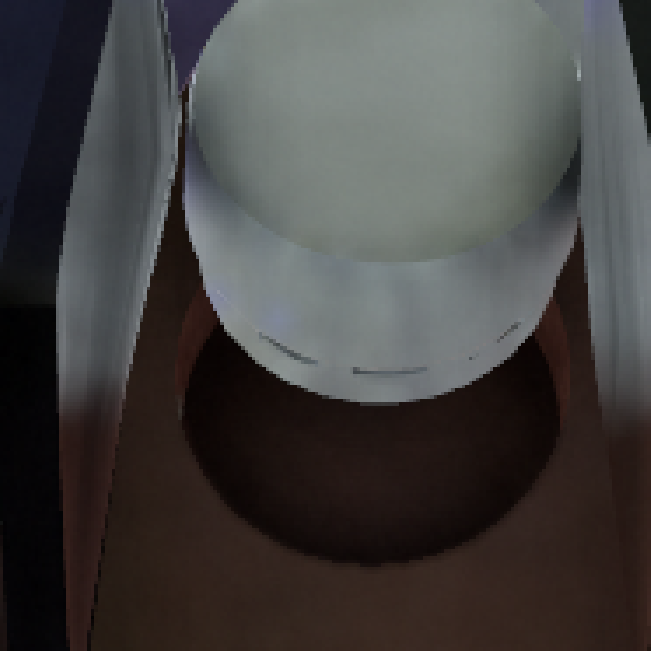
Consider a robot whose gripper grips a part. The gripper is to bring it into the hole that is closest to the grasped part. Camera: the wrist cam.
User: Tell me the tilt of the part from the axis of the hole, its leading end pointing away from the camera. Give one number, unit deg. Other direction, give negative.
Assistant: -8
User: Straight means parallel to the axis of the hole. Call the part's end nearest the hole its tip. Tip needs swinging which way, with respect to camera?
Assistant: Away from the camera.
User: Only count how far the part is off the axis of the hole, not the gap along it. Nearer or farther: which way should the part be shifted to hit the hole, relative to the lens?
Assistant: Nearer
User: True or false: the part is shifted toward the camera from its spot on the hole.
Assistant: False
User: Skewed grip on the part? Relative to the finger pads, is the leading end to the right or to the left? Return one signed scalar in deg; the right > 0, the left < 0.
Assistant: -1
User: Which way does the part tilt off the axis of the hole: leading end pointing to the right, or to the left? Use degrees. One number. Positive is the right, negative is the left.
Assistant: 0
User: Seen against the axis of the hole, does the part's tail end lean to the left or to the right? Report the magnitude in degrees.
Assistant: 0°
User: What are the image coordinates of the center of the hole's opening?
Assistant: (374, 364)
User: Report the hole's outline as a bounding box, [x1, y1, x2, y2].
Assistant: [175, 184, 568, 564]
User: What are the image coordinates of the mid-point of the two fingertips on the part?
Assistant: (388, 11)
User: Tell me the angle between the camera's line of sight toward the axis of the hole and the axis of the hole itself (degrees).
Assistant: 24°
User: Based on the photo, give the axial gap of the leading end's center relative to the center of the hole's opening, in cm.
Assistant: 0.8 cm
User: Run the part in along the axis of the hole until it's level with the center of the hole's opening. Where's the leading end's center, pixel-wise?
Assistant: (377, 303)
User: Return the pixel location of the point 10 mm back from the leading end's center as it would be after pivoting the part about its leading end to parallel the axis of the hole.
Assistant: (384, 154)
